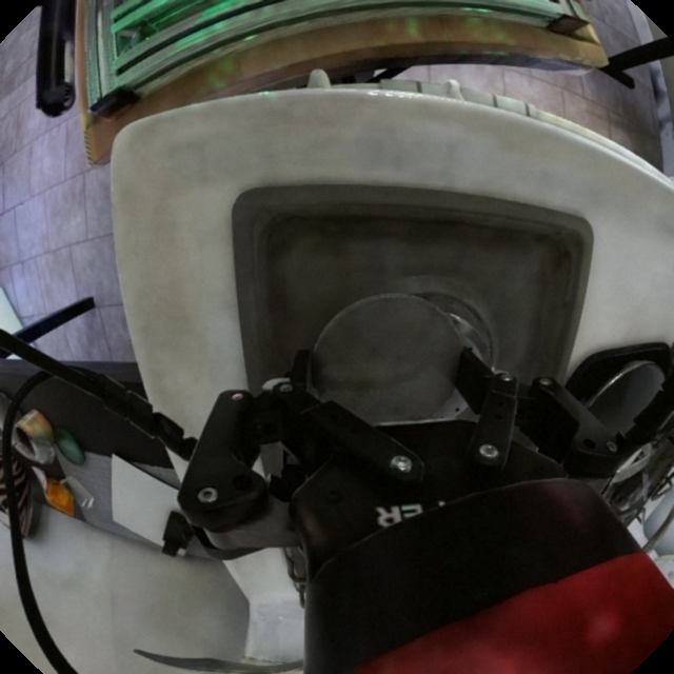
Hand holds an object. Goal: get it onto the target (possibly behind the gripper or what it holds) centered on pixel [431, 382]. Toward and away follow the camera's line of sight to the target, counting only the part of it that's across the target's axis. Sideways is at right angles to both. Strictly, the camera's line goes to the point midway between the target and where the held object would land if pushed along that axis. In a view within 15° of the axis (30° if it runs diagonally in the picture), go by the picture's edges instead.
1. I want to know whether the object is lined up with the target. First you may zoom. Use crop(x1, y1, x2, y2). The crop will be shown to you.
crop(200, 240, 530, 570)
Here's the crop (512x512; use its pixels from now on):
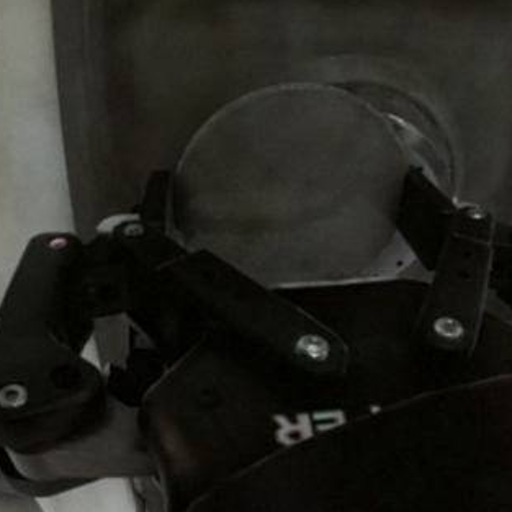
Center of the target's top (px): (359, 221)
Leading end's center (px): (293, 200)
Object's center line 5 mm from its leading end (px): (296, 207)
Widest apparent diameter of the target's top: 175 px
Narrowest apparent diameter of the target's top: 142 px
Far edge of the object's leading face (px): (333, 283)
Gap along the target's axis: 8.9 mm
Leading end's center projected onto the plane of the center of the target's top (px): (289, 188)
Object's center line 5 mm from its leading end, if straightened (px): (296, 207)
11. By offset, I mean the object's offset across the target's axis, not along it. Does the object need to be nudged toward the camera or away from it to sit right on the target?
Away from it
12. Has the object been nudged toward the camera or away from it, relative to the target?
Toward it
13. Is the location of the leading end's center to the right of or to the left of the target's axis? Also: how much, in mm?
Left, 18.7 mm
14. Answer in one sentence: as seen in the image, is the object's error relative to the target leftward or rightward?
Its error is leftward.
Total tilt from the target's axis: 2°
